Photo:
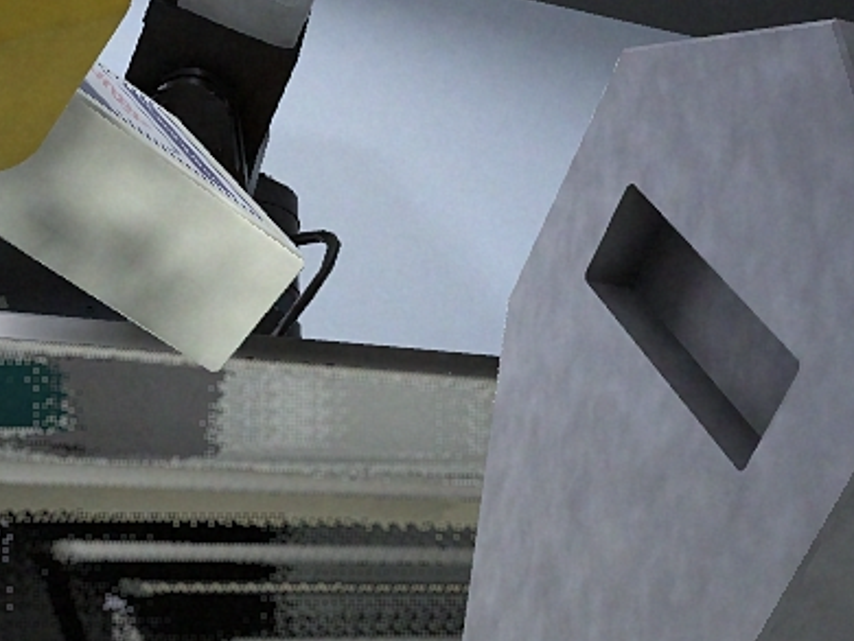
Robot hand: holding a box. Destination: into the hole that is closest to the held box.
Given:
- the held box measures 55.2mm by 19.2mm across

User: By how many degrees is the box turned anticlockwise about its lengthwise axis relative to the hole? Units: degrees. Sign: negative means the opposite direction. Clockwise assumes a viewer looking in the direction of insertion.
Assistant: 9
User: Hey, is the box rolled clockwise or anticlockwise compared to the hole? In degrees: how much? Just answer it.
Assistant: 9° anticlockwise
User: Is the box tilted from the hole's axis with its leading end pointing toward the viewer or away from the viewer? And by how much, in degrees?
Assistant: 11° away
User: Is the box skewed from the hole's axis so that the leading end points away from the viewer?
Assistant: yes
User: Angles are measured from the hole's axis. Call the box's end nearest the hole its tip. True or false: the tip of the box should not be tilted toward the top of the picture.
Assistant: False
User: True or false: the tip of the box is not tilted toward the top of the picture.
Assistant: True
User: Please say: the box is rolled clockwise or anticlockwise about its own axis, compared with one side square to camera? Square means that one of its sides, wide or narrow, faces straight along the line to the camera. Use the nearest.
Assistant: clockwise
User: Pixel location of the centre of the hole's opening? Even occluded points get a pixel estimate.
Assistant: (681, 316)
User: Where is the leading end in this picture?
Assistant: (197, 236)
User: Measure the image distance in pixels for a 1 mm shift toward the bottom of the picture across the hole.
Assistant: 6.1
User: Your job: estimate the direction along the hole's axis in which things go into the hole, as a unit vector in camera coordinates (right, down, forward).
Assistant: [0.89, 0.16, 0.43]
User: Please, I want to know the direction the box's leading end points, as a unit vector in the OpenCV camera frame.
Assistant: [0.67, 0.52, 0.53]
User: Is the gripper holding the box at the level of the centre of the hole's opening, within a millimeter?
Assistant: no
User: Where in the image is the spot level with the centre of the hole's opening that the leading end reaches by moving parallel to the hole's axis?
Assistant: (682, 315)
